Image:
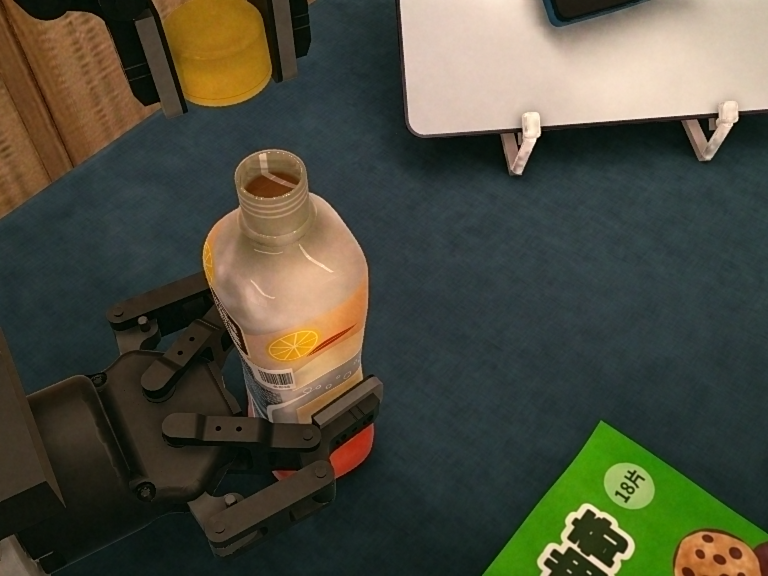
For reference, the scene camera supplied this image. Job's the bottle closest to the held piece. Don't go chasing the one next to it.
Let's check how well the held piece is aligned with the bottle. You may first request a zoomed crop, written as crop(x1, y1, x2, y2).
crop(100, 0, 410, 310)
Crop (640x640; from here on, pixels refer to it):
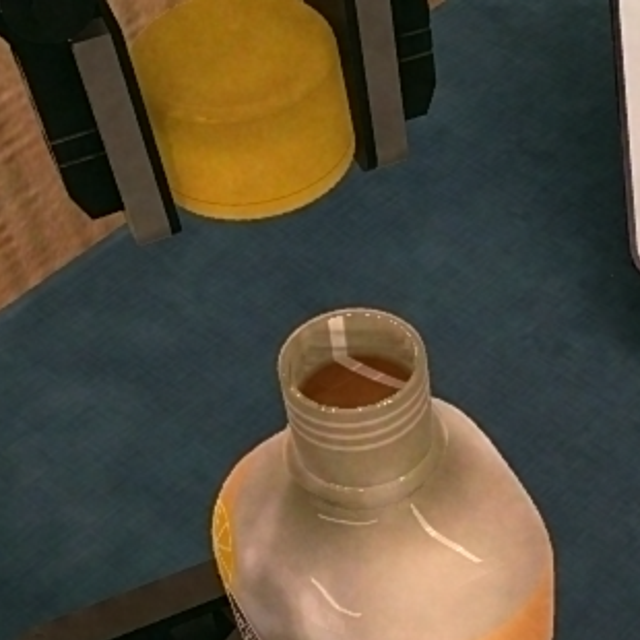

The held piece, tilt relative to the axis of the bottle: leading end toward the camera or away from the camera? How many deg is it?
Toward, 1 degree

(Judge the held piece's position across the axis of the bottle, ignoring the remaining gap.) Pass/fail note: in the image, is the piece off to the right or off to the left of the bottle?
Off to the left

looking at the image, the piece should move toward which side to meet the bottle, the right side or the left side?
the right side

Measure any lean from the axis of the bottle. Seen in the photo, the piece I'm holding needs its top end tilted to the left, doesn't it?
No

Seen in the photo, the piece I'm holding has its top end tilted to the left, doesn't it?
Yes

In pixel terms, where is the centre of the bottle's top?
(352, 360)

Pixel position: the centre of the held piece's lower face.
(254, 153)

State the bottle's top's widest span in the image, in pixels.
149 px

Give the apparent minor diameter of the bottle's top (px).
107 px

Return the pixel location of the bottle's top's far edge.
(342, 308)

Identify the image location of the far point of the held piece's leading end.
(244, 92)

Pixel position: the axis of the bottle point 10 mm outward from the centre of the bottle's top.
(345, 318)

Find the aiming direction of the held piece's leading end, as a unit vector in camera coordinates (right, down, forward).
[0.03, 0.60, 0.80]

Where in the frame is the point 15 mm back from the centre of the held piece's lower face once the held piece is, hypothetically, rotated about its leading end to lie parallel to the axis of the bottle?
(238, 70)

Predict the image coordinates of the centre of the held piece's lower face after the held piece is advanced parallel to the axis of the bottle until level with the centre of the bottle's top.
(294, 363)
